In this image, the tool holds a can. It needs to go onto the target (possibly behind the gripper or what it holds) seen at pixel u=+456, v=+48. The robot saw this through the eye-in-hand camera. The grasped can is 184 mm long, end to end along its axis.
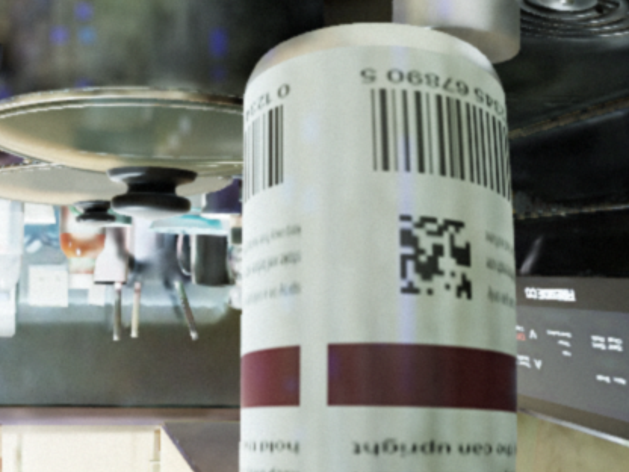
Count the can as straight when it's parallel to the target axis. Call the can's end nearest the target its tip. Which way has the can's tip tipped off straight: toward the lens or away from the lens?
Away from the lens, by 10°.

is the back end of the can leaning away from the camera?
no

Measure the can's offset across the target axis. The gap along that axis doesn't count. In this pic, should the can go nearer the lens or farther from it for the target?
Nearer

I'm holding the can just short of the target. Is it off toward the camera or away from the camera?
It's off away from the camera.

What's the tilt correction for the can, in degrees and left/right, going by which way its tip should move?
4° right

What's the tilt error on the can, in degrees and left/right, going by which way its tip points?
4° left

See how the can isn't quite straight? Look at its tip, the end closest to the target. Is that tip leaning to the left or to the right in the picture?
Left

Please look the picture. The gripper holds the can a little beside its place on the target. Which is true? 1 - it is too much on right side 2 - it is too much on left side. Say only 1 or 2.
2
